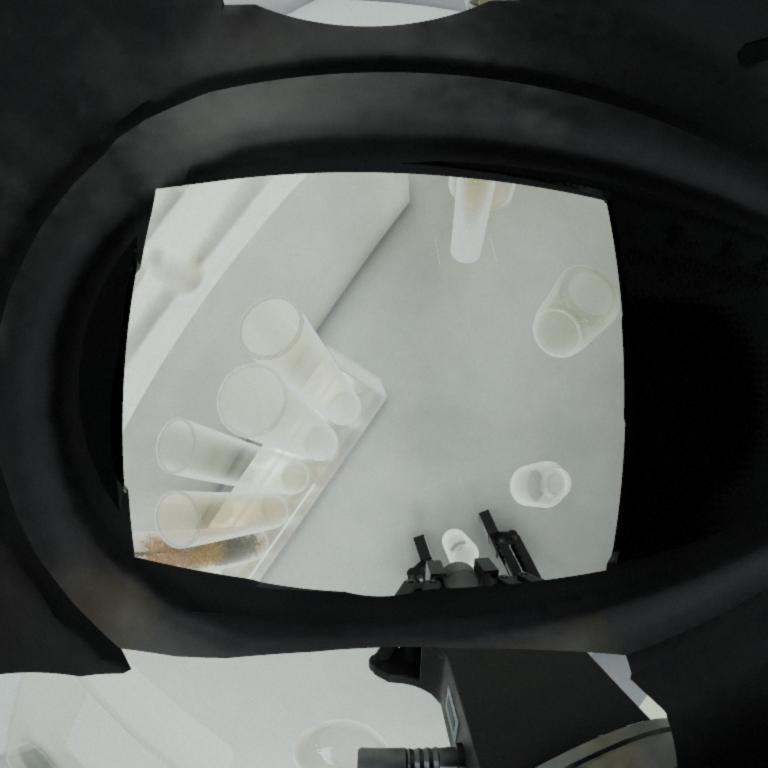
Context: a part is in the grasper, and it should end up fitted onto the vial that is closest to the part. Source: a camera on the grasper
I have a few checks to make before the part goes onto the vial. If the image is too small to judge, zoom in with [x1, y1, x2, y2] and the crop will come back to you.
[400, 510, 500, 610]
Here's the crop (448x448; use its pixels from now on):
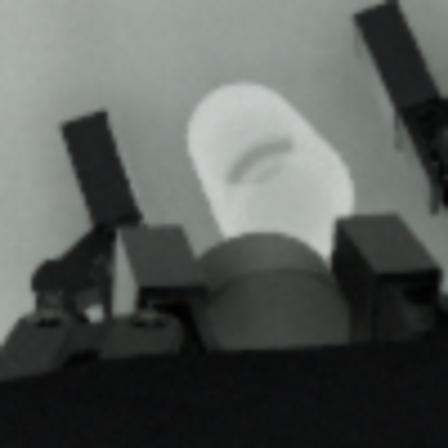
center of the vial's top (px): (294, 216)
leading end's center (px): (251, 302)
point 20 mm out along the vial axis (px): (312, 243)
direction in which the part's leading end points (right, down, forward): [-0.01, 0.05, 1.00]

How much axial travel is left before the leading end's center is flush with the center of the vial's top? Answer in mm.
Can't tell exactly when looking along the axis: probably 15 to 40 mm. A look from the side would settle it.
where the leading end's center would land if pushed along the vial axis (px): (233, 257)
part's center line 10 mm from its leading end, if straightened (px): (259, 321)

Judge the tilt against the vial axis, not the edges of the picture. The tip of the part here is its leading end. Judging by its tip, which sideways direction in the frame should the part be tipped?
Right

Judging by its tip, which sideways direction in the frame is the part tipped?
Left

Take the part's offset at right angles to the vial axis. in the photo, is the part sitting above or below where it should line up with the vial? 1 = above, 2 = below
2

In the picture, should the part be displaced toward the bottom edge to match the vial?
No

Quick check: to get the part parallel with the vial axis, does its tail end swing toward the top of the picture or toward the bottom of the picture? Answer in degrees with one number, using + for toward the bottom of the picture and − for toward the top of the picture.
-13
